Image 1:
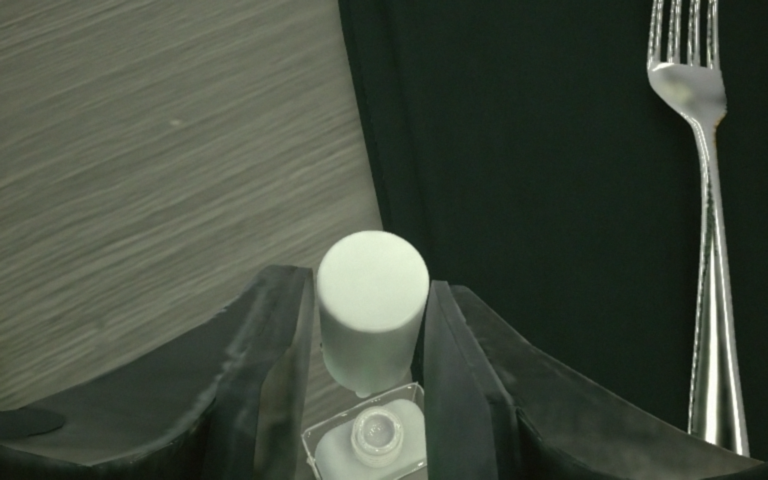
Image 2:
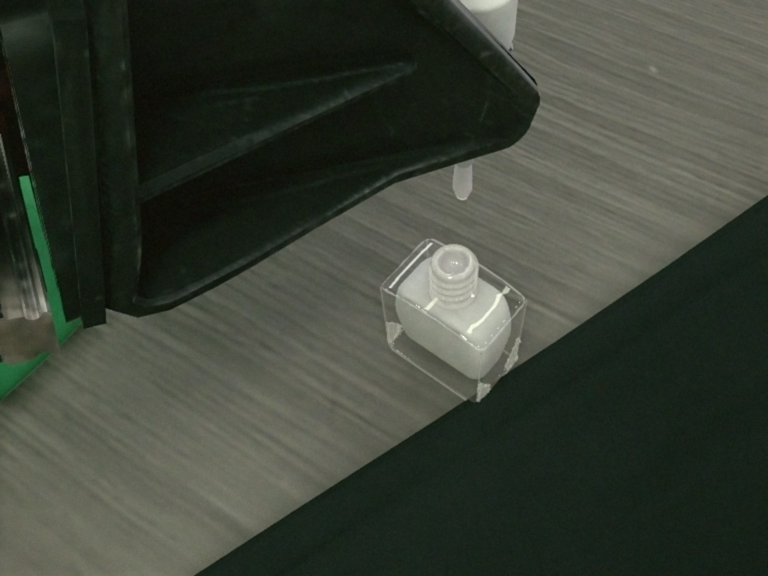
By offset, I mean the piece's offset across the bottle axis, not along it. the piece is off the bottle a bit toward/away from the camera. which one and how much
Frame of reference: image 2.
away, 4.4 mm
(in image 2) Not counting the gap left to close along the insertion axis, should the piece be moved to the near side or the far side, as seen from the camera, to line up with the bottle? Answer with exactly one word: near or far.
near
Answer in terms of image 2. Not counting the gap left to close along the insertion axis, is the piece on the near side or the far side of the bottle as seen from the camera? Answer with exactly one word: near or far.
far
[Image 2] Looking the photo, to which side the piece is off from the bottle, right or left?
Right
